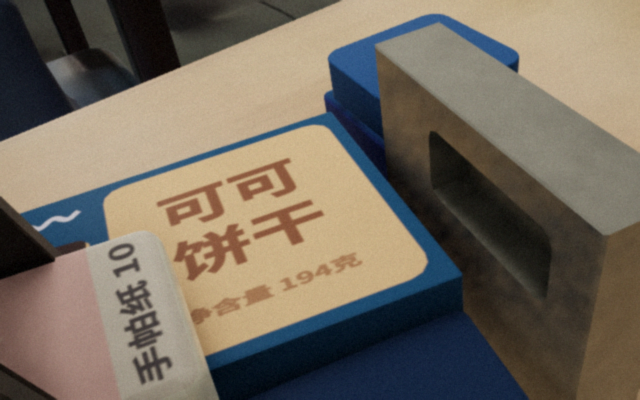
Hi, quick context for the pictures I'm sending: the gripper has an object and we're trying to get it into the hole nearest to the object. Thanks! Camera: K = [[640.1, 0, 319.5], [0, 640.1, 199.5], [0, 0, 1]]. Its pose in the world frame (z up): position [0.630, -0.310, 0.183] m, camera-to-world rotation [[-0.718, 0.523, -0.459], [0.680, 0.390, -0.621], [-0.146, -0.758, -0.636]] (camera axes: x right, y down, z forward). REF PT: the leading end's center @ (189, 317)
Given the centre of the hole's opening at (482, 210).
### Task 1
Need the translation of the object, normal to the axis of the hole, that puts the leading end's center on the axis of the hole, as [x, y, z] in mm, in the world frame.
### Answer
[3.1, 8.4, 3.8]
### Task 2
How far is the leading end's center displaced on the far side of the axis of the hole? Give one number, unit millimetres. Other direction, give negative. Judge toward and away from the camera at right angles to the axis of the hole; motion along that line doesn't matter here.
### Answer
8.9
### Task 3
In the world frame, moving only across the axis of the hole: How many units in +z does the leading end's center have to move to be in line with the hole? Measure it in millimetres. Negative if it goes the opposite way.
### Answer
3.8
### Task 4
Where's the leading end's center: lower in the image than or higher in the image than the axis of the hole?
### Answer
higher
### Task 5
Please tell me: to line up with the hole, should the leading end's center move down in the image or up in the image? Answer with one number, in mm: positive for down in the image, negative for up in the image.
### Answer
3.9
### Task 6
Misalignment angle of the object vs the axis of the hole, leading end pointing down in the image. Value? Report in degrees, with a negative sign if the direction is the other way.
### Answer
1
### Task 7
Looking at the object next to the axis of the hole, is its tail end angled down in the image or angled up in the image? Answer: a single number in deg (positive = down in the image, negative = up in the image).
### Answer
-1
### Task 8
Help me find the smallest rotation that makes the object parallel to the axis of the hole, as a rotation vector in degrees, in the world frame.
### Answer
[0, 0, 1]
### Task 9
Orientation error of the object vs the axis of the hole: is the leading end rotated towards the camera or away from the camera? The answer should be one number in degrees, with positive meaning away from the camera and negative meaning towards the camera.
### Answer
-1
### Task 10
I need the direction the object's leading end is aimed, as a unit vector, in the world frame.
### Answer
[-0.93, 0.36, 0.00]
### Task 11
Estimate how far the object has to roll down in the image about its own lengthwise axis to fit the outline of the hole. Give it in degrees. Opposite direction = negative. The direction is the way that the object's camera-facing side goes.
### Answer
-7
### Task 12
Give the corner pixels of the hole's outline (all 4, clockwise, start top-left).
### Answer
(428, 125), (553, 237), (544, 308), (430, 190)
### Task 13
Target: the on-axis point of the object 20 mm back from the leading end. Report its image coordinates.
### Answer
(112, 349)
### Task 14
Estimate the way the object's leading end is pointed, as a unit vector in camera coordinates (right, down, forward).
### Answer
[0.91, -0.35, 0.21]
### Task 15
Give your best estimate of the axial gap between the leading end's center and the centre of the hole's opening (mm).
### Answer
81.1
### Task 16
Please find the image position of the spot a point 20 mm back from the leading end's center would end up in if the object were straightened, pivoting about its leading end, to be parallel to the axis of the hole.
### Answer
(112, 349)
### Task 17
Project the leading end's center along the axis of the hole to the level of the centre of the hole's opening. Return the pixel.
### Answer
(463, 202)
